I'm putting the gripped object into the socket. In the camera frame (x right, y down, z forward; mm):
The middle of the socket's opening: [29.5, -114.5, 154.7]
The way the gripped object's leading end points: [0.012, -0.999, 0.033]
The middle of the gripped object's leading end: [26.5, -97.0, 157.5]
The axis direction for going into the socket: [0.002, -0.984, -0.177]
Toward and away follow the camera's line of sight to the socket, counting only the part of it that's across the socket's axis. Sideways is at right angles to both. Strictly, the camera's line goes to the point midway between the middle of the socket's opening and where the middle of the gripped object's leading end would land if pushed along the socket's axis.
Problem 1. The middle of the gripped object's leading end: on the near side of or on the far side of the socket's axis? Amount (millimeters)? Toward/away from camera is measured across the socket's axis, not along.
Near side, 0.7 mm
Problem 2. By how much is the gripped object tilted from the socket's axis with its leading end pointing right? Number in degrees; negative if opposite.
-1
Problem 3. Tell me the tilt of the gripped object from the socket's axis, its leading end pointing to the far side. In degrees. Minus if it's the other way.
12
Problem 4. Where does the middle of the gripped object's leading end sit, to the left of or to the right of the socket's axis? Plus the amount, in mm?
Left, 2.9 mm
